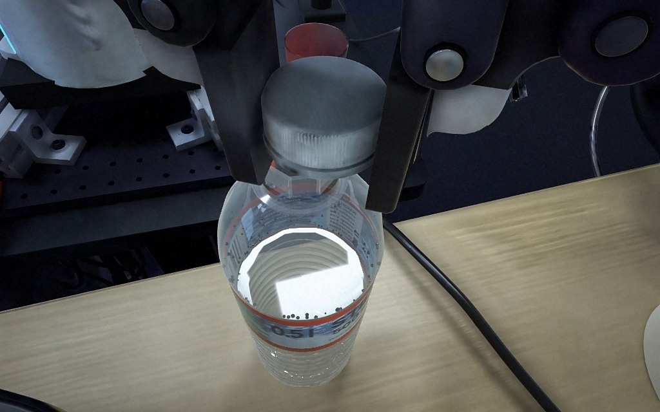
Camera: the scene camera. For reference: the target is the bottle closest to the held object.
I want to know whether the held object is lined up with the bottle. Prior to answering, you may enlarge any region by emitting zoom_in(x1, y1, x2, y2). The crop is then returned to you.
zoom_in(230, 70, 480, 320)
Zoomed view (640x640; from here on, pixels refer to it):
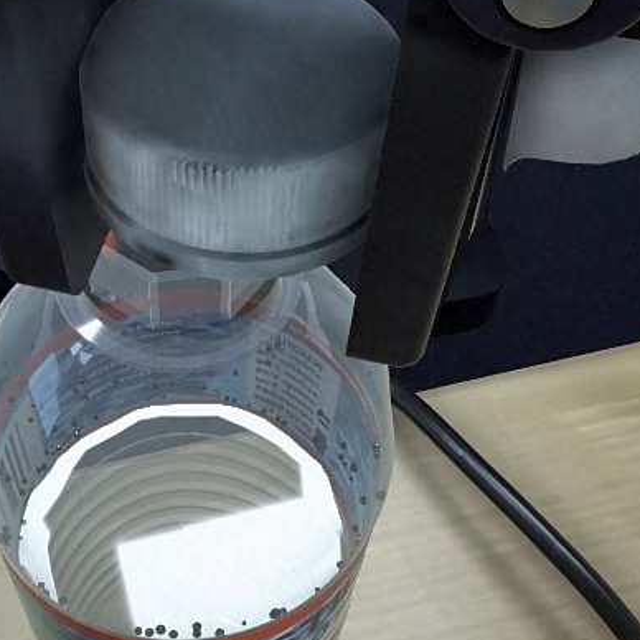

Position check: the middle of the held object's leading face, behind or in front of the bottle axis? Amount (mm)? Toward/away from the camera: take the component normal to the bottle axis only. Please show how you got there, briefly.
Lower end at (242, 163), bottle at (177, 205)
Gap along the axis ≈ 18.7 mm
Pushed straight on, it lands at (236, 290)
Its miss has a component of 84.4 px toward the viewer
Scale that way ≈ 6.83 px/mm
Offset = 84.4 / 6.83 = 12.4 mm
So: 12.4 mm in front

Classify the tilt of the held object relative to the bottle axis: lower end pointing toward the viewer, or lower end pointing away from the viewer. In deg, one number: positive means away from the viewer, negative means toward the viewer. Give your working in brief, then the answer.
If it were straight, the held object would be seen about 46° from end-on
It's seen about 47° from end-on
Its top leans 47 - 46 = 1° away from the viewer, so its lower end points toward the viewer
So: -1
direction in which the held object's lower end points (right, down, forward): [-0.03, 0.59, 0.80]
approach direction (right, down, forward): [-0.04, 0.58, 0.81]
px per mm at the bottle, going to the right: 8.8
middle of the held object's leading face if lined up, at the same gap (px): (173, 73)
